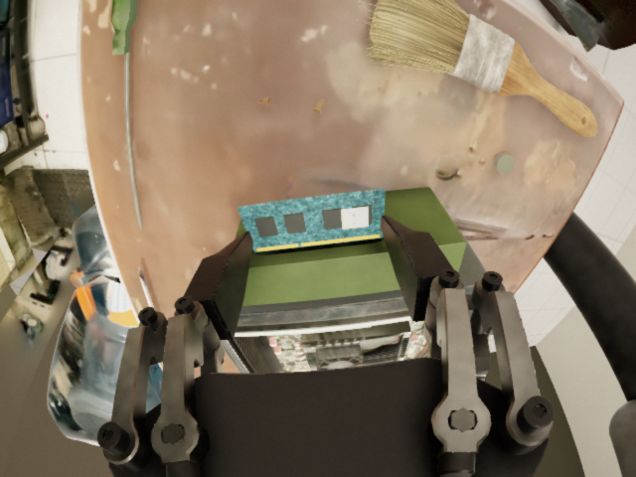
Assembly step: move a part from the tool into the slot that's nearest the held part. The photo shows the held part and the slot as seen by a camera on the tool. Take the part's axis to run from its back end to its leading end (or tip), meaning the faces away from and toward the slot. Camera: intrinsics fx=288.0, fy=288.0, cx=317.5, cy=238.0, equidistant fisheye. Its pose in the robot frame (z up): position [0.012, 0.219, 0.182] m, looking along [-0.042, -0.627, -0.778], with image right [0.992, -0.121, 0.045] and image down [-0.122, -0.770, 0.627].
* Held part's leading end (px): [317, 244]
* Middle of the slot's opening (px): [319, 246]
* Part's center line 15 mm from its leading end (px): [314, 222]
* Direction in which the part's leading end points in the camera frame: [0.12, 0.71, 0.69]
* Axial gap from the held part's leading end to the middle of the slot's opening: 2 mm
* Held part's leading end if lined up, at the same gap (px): [319, 244]
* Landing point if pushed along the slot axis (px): [318, 247]
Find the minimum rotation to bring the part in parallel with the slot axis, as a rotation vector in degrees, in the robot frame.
[-5, 0, 0]
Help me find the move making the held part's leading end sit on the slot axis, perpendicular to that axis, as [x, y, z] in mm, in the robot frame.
[0.8, 0.0, -0.3]
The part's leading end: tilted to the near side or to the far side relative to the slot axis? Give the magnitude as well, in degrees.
5° to the far side
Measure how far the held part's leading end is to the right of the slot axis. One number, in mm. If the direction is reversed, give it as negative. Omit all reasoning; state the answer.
-1
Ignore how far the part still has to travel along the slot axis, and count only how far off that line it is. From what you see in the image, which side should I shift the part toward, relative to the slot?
The right
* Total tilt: 5°
